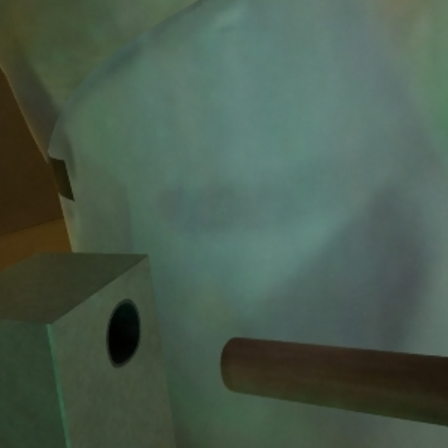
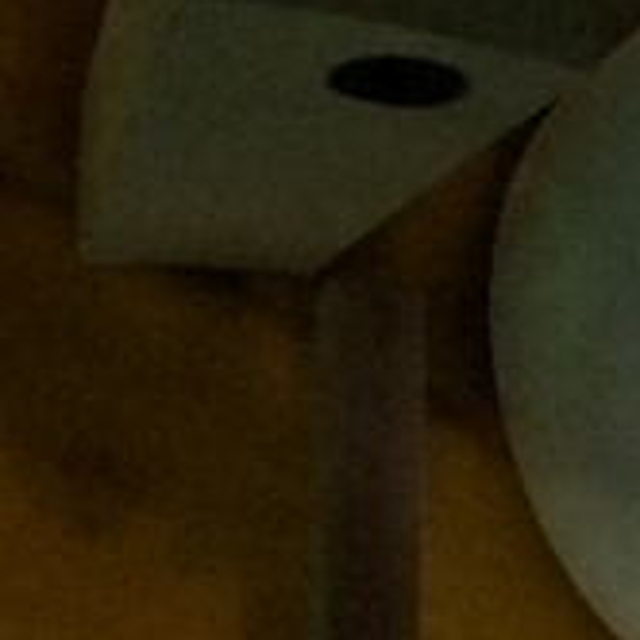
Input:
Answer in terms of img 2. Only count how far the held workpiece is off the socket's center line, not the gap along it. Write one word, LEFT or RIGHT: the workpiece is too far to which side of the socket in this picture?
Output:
LEFT
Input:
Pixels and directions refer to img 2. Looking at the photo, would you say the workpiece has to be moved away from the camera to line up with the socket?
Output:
No
